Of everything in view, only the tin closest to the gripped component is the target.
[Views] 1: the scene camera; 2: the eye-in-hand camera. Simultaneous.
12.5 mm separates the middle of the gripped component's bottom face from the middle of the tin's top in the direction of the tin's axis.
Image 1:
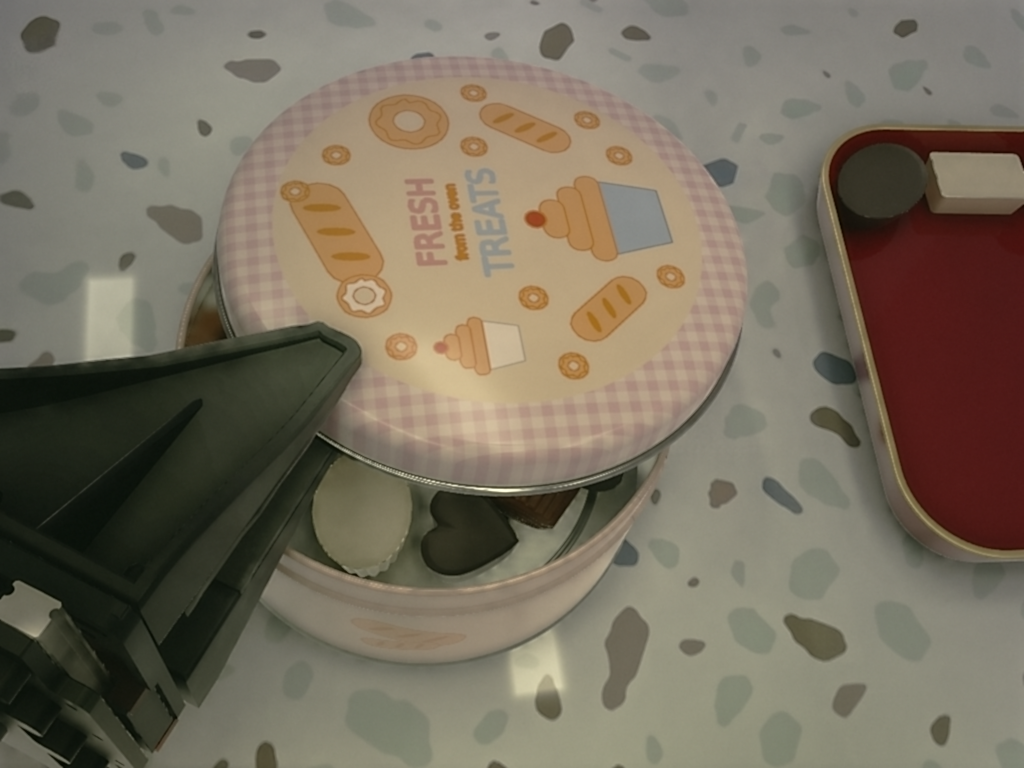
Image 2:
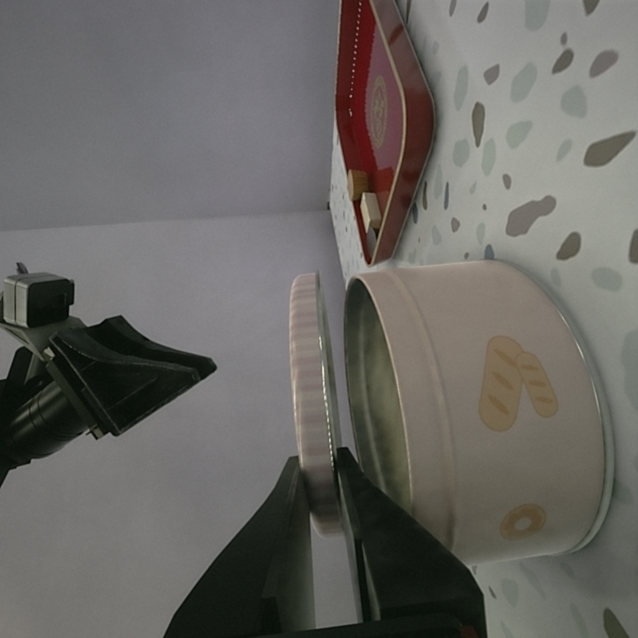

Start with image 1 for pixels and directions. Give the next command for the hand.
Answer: Tilt the gripped component's tail end 6.6 degrees closer to the camera, pivoting on its leading end. Move the gripped component 10.4 mm left and 20.4 mm closer to the camera. Then guide it straight on.
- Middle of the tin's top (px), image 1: (434, 349)
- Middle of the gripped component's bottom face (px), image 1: (485, 263)
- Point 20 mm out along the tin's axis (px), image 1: (438, 309)
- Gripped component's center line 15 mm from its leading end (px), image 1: (492, 225)
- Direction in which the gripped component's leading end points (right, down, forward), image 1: [-0.14, 0.56, 0.82]
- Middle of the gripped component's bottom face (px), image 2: (334, 394)
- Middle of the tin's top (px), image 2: (366, 409)
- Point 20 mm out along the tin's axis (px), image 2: (325, 414)
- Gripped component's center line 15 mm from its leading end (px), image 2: (307, 397)
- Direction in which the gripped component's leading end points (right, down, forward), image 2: [0.99, -0.11, -0.05]
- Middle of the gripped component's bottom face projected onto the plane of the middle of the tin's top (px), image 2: (357, 392)
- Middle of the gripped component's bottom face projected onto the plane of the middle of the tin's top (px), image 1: (481, 289)
